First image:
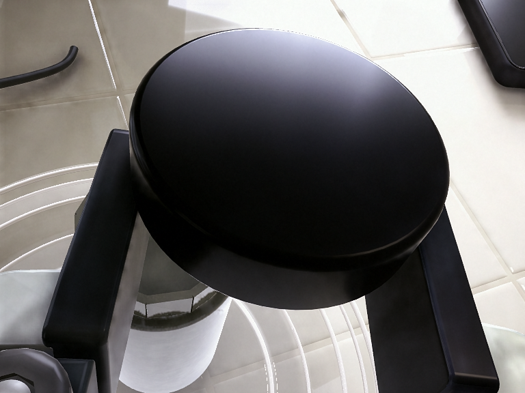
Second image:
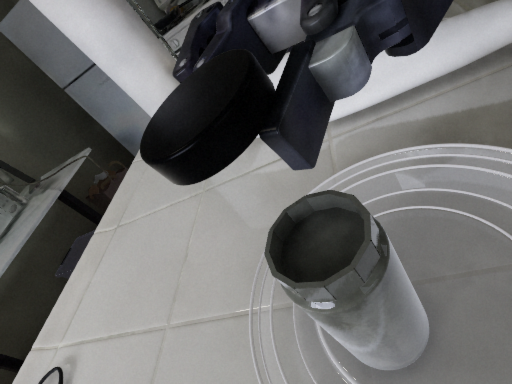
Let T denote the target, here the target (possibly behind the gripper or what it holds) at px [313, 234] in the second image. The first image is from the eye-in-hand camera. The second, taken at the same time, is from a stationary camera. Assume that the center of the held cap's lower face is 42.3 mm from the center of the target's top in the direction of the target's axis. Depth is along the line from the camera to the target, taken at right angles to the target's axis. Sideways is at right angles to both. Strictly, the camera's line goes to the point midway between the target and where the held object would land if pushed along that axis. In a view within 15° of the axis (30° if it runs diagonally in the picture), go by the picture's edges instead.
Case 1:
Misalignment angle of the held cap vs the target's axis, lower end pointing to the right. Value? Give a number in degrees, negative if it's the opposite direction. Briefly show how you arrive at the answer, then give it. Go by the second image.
Lower end at [216, 128]
10 mm back along its center line: [195, 106]
If it were straight, that would be at [196, 103]
The difference has a component of 2.5 px to the left
At about 3.28 px/mm, that's 2.5 / 3.28 = 0.8 mm
Its tail end leans asin(0.8 / 10) = 5° that way, so its lower end points to the right
Answer: 5
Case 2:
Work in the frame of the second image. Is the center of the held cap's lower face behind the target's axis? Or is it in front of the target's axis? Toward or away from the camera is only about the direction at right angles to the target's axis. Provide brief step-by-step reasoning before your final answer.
The second image: lower end at [216, 128], target at [313, 234]
The first image: lower end at [279, 176], target at [160, 224]
Let g be the gap along the axis, d the offset away from the second image's camera, and s the offset to the right in the second image
s ≈ -3.1 mm
In the second image it looks 45.5 mm out along the axis: 0.65 g + 0.76 d + 0.02 s = 45.5
In the first image it looks 7.3 mm out along the axis: 0.49 g - 0.64 d - 0.6 s = 7.3
Solving: g = 42.2 mm, d = 23.8 mm
Answer: behind
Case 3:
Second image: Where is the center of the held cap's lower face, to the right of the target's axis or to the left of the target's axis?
left
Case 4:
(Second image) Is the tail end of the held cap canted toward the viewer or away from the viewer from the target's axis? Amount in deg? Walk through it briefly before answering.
Lower end at [216, 128]
10 mm back along its center line: [195, 106]
If it were straight, that would be at [196, 103]
The difference has a component of 0.5 px toward the viewer
At about 1.01 px/mm, that's 0.5 / 1.01 = 0.5 mm
Its tail end leans asin(0.5 / 10) = 3° that way, so its lower end points away from the viewer
Answer: toward, 3°
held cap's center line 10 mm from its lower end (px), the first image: [294, 132]
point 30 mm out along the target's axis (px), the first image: [160, 146]
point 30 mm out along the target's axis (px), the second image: [270, 178]
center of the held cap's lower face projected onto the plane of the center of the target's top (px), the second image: [279, 204]
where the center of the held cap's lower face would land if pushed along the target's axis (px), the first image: [241, 281]
